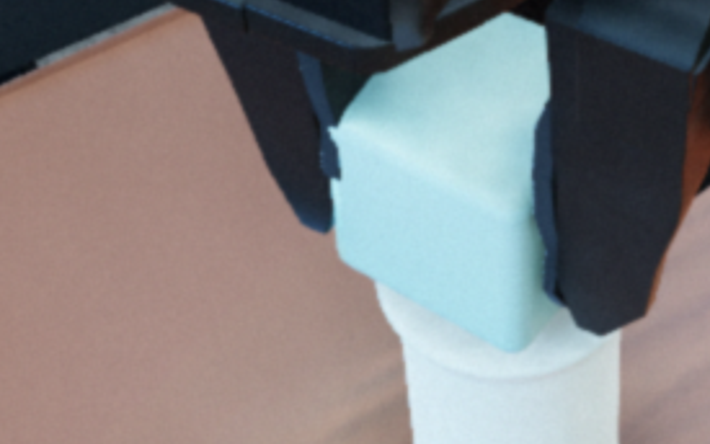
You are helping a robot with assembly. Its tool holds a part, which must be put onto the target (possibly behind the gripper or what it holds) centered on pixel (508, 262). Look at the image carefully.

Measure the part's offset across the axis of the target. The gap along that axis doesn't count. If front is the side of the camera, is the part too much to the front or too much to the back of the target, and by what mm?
Too much to the back, 1.6 mm.
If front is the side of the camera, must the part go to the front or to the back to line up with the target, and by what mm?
To the front, 1.6 mm.
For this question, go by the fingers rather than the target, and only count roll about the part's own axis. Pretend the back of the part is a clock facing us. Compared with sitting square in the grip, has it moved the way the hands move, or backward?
It has moved the way the hands move, 6°.
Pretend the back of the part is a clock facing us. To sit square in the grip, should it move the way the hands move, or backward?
It should move backward, 6°.
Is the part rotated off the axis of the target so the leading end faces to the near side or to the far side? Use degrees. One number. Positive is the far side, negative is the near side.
-1
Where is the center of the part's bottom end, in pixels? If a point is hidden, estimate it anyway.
[489, 240]
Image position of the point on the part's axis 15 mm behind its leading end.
[487, 150]
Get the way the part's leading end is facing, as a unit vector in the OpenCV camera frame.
[0.01, 0.58, 0.81]
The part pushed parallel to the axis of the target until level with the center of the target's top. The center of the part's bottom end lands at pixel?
[490, 251]
